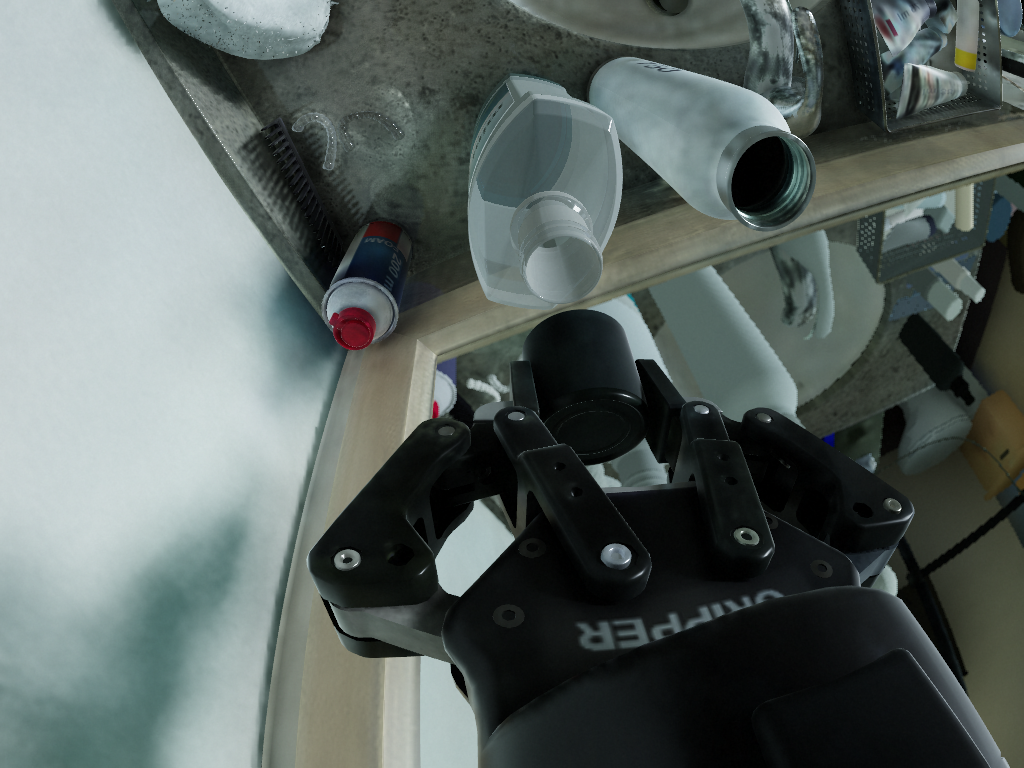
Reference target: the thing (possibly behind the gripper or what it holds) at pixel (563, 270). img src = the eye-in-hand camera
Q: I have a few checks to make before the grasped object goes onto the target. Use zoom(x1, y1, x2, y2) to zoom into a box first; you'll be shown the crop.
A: zoom(440, 140, 780, 480)
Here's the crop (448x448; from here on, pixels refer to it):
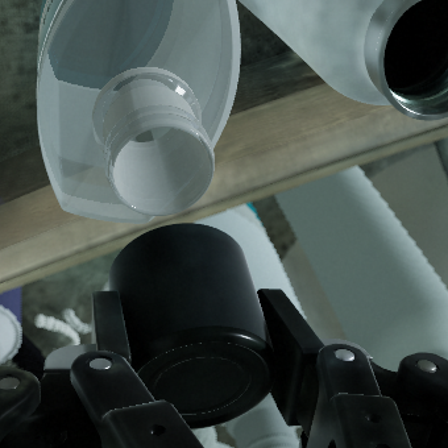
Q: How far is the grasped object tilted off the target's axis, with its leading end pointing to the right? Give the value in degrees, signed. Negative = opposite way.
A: 2
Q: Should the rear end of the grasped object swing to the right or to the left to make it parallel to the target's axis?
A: right
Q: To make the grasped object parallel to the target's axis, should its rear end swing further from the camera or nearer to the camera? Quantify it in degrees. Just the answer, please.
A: 4° nearer
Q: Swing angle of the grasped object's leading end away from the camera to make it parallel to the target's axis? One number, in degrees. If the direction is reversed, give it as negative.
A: 4
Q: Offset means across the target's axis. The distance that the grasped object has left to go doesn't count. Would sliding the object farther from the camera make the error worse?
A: Yes
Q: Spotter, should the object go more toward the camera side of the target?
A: Yes
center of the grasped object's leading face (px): (178, 276)
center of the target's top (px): (162, 172)
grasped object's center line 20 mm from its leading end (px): (188, 327)
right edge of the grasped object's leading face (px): (246, 260)
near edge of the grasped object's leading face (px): (162, 224)
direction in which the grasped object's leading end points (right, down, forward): [-0.05, -0.74, 0.68]
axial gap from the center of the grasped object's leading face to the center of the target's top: 32.7 mm
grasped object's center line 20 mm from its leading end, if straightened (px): (190, 322)
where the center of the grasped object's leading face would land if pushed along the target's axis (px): (161, 216)
